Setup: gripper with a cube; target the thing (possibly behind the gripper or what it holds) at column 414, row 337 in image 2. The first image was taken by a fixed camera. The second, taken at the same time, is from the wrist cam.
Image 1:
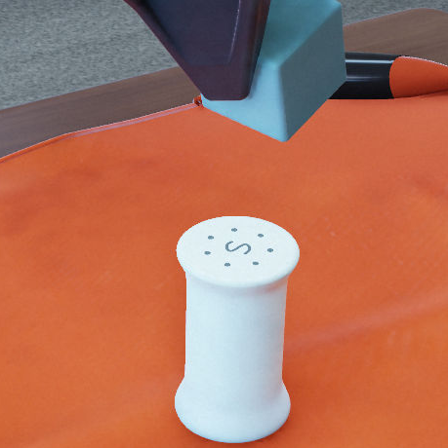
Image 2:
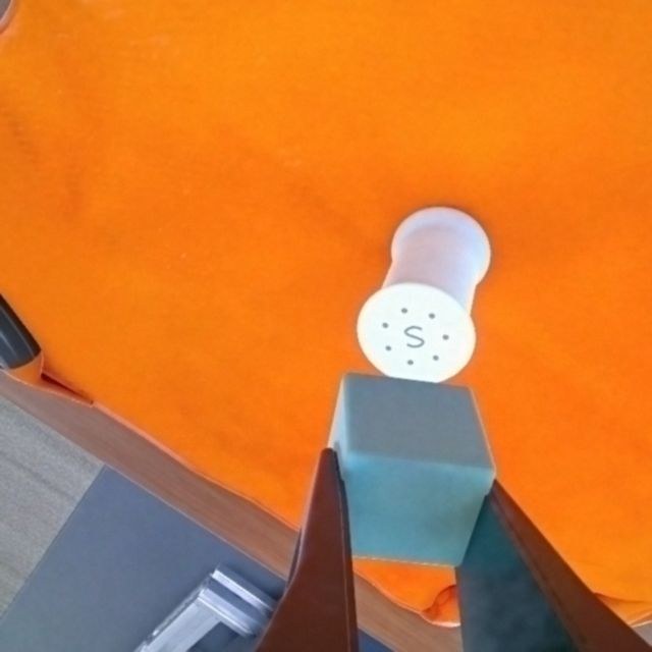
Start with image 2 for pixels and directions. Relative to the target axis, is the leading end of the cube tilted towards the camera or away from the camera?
Away
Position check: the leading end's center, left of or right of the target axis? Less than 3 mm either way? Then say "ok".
ok
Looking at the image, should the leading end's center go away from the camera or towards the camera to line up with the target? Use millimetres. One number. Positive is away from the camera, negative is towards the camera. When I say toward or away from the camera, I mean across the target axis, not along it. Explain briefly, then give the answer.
Image 2: leading end at (395, 425), target at (414, 337)
Image 1: leading end at (274, 94), target at (238, 247)
Let g be the gap along the axis, d the offset away from image 2's camera, and s the offset to the right in image 2
s ≈ 1.4 mm
In image 2 it looks 17.0 mm out along the axis: 0.55 g + 0.84 d - 0.01 s = 17.0
In image 1 it looks 34.1 mm out along the axis: 0.83 g + 0.34 d - 0.45 s = 34.1
Solving: g = 45.8 mm, d = -9.8 mm
=> 9.8
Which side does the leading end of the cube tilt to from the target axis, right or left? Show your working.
Leading end at (395, 425)
20 mm back along its center line: (406, 503)
If it were straight, that would be at (373, 500)
The difference has a component of 32.4 px right
At about 6.1 px/mm, that's 32.4 / 6.1 = 5.3 mm
Its tail end leans asin(5.3 / 20) = 15° that way, so its leading end points left
=> Left
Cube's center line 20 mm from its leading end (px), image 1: (267, 25)
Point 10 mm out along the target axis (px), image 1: (239, 212)
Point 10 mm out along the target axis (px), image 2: (407, 359)
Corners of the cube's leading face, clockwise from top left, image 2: (343, 367), (473, 384), (442, 477), (322, 464)
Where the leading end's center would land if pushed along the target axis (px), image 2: (429, 306)
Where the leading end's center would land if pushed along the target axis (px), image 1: (266, 264)
